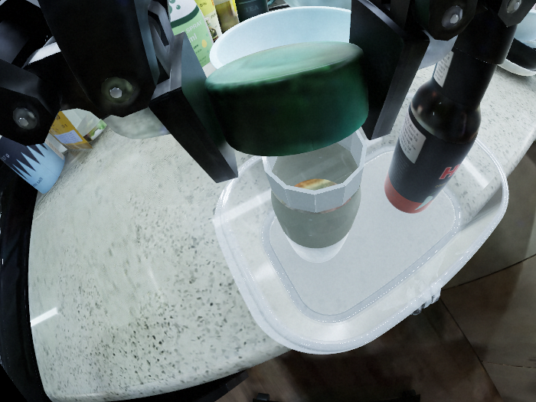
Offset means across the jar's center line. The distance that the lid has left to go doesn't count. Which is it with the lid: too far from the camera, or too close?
Too close to the camera, 1.3 mm.
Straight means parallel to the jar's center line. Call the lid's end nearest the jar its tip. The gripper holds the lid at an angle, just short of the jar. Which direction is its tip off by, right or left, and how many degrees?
Right, 4.2 degrees
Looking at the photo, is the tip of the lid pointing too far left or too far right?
It's pointing too far right.
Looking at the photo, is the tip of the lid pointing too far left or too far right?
It's pointing too far right.
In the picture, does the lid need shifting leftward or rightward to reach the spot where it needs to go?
It needs shifting rightward.
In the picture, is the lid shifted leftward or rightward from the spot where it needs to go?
It's shifted leftward.
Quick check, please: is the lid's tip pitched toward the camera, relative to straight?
Yes
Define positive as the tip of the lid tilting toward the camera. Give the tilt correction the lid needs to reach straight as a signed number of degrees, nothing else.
-15.9
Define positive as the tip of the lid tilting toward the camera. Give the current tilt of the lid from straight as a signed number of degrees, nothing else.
15.9
